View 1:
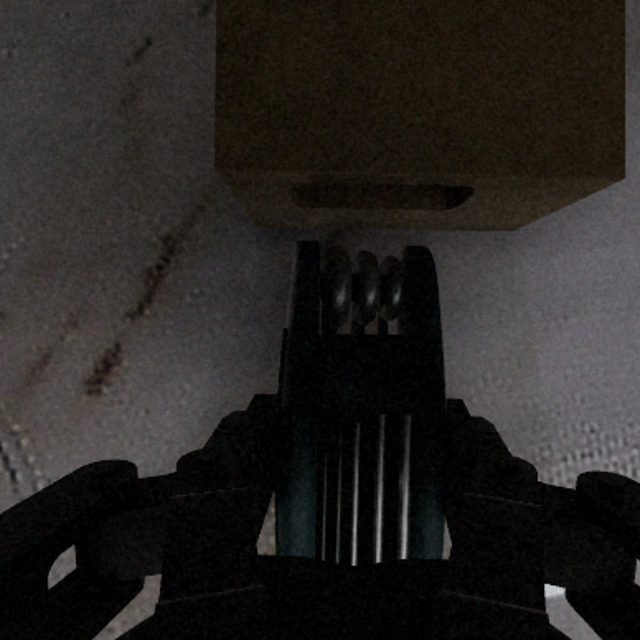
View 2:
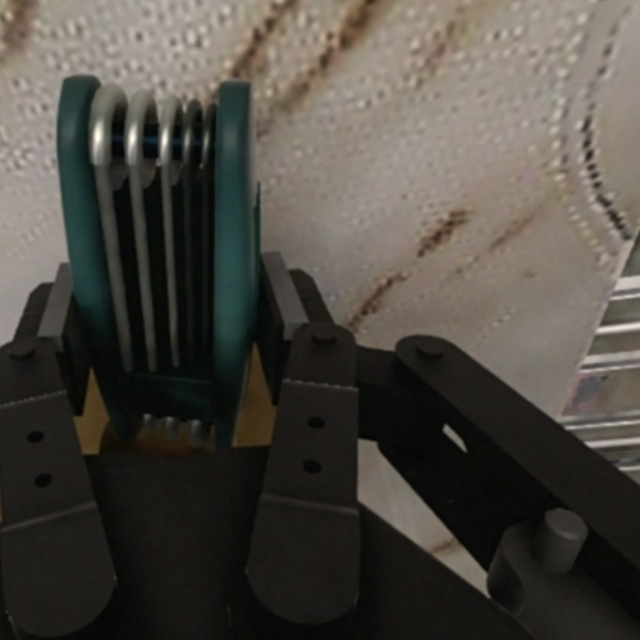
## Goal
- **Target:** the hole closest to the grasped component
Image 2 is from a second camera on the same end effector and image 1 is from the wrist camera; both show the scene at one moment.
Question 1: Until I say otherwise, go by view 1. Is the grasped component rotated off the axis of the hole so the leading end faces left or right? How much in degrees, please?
Right, 1°

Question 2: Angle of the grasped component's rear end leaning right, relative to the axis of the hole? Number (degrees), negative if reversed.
-1

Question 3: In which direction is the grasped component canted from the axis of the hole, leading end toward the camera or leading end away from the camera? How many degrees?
Away, 1°

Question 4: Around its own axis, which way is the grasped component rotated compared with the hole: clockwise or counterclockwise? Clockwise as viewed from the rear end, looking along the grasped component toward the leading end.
Clockwise

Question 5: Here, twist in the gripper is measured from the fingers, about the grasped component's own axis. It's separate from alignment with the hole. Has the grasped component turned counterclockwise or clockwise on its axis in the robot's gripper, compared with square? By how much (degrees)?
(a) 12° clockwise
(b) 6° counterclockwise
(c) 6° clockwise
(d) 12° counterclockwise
a

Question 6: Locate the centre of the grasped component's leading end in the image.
(362, 243)

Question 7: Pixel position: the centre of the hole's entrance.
(379, 197)

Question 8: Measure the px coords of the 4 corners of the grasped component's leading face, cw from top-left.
(298, 237), (433, 244), (419, 249), (294, 243)

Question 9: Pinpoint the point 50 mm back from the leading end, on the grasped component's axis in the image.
(359, 437)

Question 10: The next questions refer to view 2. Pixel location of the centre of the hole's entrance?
(167, 453)

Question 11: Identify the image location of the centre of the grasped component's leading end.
(178, 431)

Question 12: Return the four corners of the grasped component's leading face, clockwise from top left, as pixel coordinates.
(129, 410), (235, 423), (231, 453), (121, 439)

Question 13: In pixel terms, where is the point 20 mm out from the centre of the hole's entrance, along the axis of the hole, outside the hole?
(163, 417)

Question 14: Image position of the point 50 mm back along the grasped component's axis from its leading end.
(171, 319)

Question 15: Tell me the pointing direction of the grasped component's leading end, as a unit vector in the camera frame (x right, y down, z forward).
[0.04, 0.69, 0.73]

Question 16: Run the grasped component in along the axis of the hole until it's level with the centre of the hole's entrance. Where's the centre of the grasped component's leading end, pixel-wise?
(180, 452)

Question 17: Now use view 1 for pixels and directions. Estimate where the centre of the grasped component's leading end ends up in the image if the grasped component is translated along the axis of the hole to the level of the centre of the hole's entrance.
(363, 198)

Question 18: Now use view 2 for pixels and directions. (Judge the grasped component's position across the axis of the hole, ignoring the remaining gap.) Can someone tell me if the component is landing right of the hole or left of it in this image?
It's landing right of it.

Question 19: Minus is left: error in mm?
4 mm

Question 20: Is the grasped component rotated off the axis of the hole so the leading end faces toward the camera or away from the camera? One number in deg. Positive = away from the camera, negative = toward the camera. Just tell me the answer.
1
